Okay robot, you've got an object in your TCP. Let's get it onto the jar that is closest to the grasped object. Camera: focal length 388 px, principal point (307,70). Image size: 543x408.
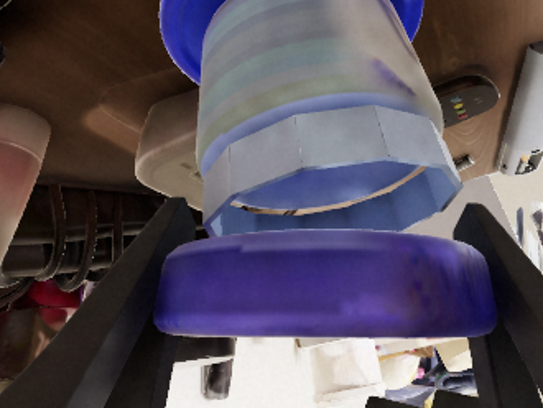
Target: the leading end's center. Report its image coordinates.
(325,251)
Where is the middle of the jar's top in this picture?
(335,217)
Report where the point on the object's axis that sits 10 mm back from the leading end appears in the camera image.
(325,310)
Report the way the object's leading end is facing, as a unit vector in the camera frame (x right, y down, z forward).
[0.02, -0.85, 0.53]
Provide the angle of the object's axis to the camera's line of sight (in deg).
83°
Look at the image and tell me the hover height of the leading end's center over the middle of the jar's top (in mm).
6 mm
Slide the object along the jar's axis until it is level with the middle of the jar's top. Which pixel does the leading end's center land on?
(319,219)
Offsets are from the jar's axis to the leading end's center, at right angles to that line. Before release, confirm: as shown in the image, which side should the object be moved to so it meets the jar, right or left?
Right
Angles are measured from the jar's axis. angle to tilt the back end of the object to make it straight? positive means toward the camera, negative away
+6°
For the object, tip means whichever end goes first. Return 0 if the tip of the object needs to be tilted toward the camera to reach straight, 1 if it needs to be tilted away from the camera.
1
